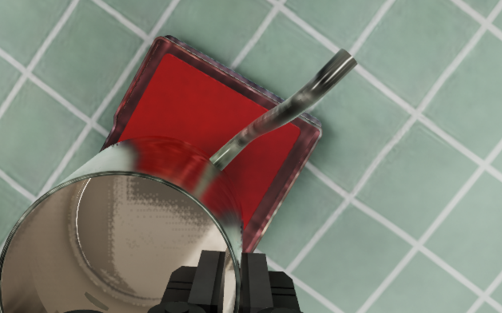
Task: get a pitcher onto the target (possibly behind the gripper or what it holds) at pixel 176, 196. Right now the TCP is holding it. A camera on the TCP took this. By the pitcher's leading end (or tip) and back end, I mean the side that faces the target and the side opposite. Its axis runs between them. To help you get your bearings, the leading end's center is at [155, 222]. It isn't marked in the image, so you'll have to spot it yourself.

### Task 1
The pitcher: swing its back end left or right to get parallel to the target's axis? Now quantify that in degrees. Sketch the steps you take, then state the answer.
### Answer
Leading end at [155, 222]
50 mm back along its center line: [136, 258]
If it were straight, that would be at [115, 257]
The difference has a component of 21.0 px right
At about 3.07 px/mm, that's 21.0 / 3.07 = 6.8 mm
Its back end leans asin(6.8 / 50) = 8° that way, so its leading end points left
So: left, 8°

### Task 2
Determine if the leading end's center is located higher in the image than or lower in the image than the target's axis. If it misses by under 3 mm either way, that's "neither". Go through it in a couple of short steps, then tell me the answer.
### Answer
Leading end at [155, 222], target at [176, 196]
Gap along the axis ≈ 27.8 mm
Pushed straight on, it lands at [171, 208]
Its miss has a component of 12.5 px down in the image
Scale that way ≈ 2.16 px/mm
Offset = 12.5 / 2.16 = 5.8 mm
So: lower

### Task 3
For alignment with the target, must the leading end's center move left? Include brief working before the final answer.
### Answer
Leading end at [155, 222], target at [176, 196]
Gap along the axis ≈ 27.8 mm
Pushed straight on, it lands at [171, 208]
Its miss has a component of 5.7 px left
Scale that way ≈ 2.16 px/mm
Offset = 5.7 / 2.16 = 2.6 mm
So: no
